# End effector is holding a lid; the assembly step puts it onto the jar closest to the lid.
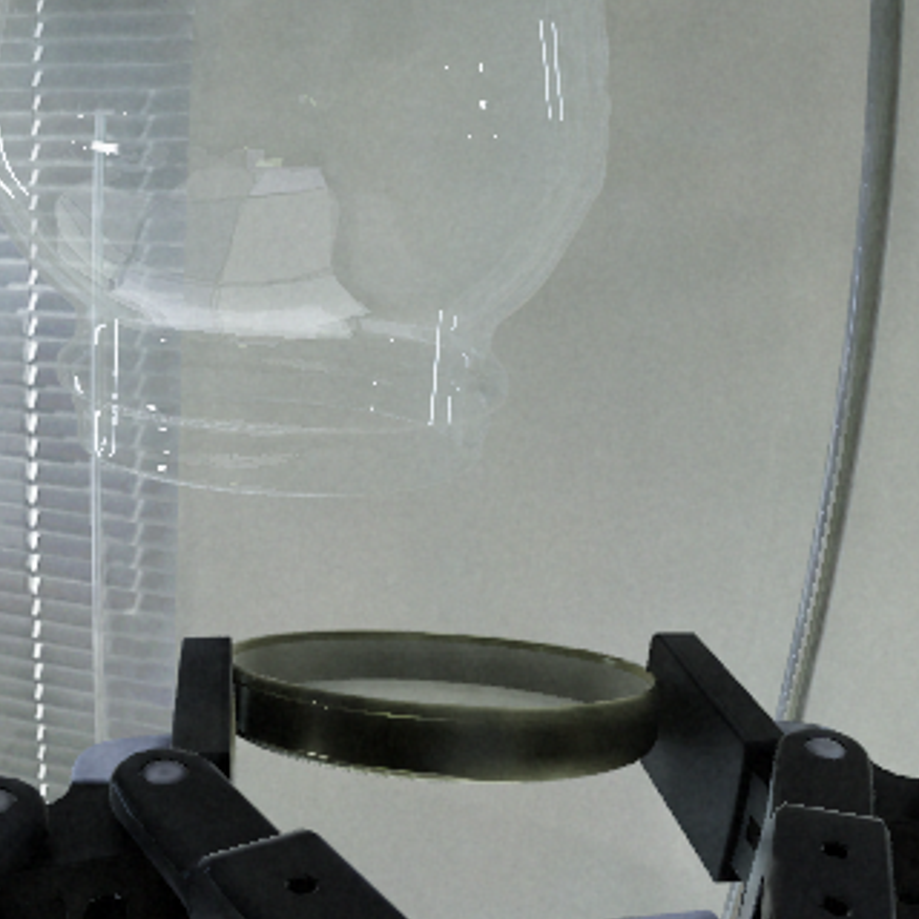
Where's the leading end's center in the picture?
[442, 661]
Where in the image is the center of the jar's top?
[279, 440]
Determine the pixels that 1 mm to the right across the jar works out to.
7.0
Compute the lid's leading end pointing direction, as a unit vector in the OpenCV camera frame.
[0.05, -1.00, -0.07]
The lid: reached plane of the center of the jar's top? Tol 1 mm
No
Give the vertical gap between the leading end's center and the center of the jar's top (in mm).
31.5
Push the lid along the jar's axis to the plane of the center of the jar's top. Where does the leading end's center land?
[463, 457]
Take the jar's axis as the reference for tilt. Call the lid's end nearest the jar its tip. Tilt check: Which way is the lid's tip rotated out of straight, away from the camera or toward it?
The tip is rotated 15.4° away from the camera.
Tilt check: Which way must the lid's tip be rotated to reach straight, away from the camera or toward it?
The tip must be rotated 15.4° toward the camera.
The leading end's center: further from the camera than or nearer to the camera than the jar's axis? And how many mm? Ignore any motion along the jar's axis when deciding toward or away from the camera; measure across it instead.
1.7 mm nearer
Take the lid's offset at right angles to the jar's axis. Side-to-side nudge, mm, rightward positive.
-26.2 mm
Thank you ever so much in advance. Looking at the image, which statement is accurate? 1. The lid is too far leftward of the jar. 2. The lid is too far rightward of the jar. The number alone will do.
2
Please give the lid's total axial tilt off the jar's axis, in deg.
15.4
